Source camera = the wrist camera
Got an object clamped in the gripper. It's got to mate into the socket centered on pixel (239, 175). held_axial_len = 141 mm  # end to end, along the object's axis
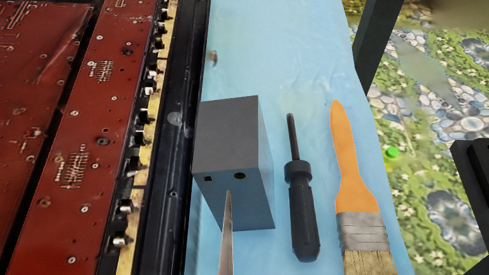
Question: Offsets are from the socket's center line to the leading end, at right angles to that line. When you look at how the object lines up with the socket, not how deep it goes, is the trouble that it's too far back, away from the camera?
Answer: No

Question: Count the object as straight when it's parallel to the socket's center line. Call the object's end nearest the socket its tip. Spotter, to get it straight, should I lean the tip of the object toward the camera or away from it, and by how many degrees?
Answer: Toward the camera, 12.0°

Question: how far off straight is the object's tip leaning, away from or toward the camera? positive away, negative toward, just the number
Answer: +12.0°

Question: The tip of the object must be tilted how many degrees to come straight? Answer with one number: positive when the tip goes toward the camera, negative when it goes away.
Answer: +12.0°

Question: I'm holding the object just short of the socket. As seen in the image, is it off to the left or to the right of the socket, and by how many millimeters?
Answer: To the left, 5.8 mm
